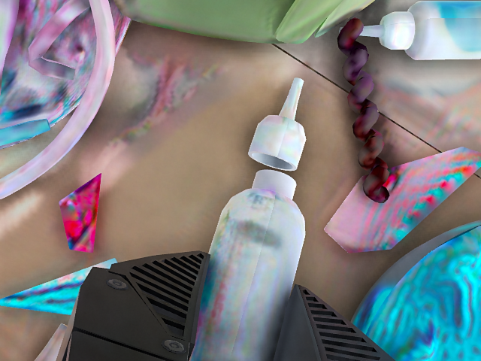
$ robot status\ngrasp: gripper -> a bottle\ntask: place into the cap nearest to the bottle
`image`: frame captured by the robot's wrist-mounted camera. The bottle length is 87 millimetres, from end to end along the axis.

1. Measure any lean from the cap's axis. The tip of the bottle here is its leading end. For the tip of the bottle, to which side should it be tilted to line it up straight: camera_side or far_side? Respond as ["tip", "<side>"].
["tip", "camera_side"]
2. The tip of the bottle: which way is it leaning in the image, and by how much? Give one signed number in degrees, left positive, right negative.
2°
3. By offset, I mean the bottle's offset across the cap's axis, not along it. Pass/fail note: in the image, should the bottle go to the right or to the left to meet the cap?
To the left
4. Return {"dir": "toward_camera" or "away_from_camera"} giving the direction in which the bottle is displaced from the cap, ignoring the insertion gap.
{"dir": "toward_camera"}
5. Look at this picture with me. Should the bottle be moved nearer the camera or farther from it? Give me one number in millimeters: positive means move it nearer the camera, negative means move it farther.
-7.4 mm
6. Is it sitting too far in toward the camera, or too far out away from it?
Too far in toward the camera
